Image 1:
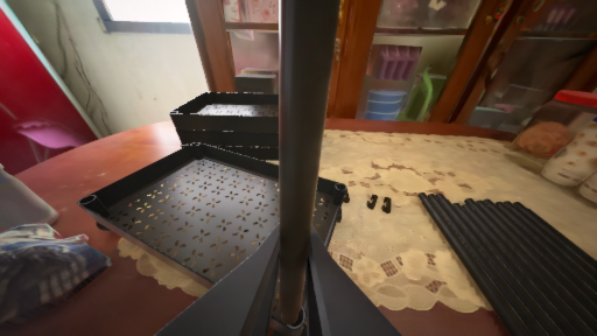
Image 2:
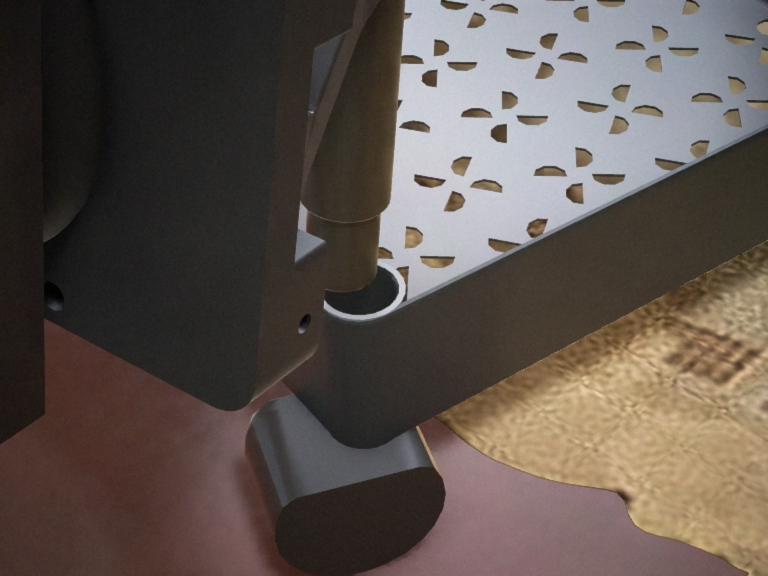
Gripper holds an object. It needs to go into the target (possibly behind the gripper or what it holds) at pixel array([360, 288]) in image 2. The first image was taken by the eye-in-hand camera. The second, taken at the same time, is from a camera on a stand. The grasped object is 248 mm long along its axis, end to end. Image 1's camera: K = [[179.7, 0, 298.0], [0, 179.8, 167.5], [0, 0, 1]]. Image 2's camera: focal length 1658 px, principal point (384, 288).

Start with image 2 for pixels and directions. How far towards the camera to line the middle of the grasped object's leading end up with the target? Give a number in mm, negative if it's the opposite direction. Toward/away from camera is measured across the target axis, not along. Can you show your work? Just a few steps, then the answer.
Image 2: lower end at (340, 271), target at (360, 288)
Image 1: lower end at (289, 314), target at (294, 314)
Let g be the gap along the axis, d the offset away from image 2's camera, and s the offset to the right in image 2
s ≈ -3.6 mm
In image 2 it looks 3.3 mm out along the axis: 0.74 g + 0.67 d + 0.01 s = 3.3
In image 1 it looks -3.7 mm across the axis (right is positive): -0.6 d + 0.8 s = -3.7
Solving: g = 3.3 mm, d = 1.4 mm
Answer: 1.4
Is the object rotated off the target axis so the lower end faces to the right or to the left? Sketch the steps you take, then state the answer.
Lower end at (340, 271)
30 mm back along its center line: (347, 136)
If it were straight, that would be at (335, 144)
The difference has a component of 12.7 px to the right
At about 5.67 px/mm, that's 12.7 / 5.67 = 2.2 mm
Its back end leans asin(2.2 / 30) = 4° that way, so its lower end points to the left
Answer: Left
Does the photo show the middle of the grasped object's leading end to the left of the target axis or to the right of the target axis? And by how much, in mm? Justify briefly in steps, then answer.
Lower end at (340, 271), target at (360, 288)
Gap along the axis ≈ 3.2 mm
Pushed straight in, it lands at (341, 284)
Its miss has a component of 18.9 px to the left
Scale that way ≈ 5.29 px/mm
Offset = 18.9 / 5.29 = 3.6 mm
Answer: Left, 3.6 mm
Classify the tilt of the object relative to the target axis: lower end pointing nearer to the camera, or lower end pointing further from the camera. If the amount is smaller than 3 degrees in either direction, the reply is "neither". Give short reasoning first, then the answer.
Lower end at (340, 271)
30 mm back along its center line: (347, 136)
If it were straight, that would be at (335, 144)
The difference has a component of 7.7 px further from the camera
At about 3.44 px/mm, that's 7.7 / 3.44 = 2.2 mm
Its back end leans asin(2.2 / 30) = 4° that way, so its lower end points nearer to the camera
Answer: Nearer
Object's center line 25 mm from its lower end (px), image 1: (290, 298)
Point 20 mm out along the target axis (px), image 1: (294, 305)
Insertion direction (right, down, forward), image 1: [-0.03, 0.81, 0.58]
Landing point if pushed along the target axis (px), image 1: (289, 315)
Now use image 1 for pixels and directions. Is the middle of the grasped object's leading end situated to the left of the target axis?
Yes
